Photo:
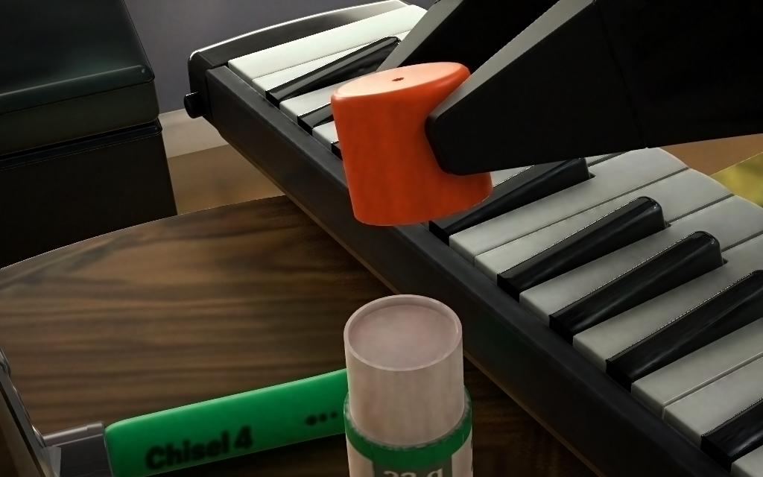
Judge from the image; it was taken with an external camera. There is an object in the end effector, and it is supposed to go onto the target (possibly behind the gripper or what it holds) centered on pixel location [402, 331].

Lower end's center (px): (423, 202)
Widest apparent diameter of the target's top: 119 px
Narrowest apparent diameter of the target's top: 76 px
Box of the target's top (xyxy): [343, 294, 462, 370]
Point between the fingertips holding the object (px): (396, 148)
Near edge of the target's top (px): (404, 371)
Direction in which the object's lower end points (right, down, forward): [0.20, 0.94, 0.29]
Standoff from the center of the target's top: 26.7 mm
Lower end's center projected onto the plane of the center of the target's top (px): (428, 315)
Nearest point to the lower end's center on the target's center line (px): (395, 217)

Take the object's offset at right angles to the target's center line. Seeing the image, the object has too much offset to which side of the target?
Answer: The right

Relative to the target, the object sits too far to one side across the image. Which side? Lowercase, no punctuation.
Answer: right

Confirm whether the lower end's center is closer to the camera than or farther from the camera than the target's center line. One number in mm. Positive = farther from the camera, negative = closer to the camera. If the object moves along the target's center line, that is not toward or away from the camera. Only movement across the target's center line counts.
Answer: 4.5

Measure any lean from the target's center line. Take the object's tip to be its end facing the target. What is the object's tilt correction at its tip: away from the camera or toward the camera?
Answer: The tip needs 18° away from the camera.

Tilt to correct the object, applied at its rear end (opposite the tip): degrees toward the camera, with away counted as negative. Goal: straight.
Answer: 18°
